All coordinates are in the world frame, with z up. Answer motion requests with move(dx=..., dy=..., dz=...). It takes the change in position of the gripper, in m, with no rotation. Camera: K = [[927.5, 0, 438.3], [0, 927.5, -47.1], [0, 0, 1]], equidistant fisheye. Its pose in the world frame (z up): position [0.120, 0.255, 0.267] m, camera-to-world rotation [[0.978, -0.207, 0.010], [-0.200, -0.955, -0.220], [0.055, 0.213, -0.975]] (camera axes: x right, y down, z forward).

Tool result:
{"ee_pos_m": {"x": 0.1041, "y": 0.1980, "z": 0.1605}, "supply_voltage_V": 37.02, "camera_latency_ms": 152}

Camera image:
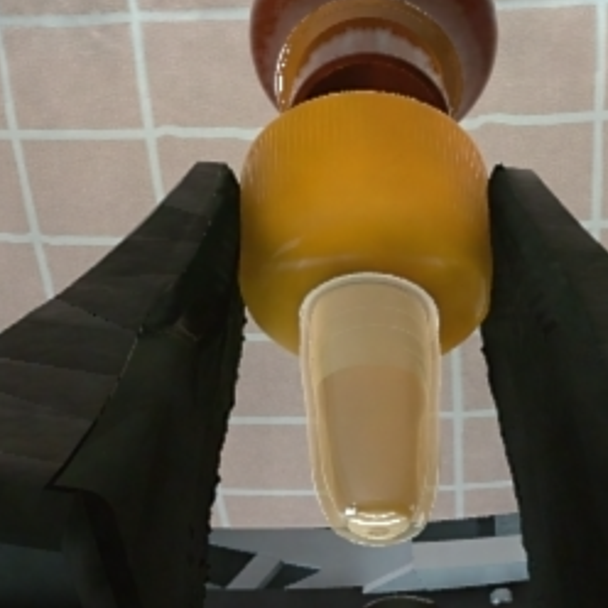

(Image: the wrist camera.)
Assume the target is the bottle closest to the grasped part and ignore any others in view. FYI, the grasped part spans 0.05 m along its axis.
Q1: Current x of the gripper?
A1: 0.1041

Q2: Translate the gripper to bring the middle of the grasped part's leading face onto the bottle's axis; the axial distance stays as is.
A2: move(dx=0.0004, dy=0.0001, dz=0.0000)
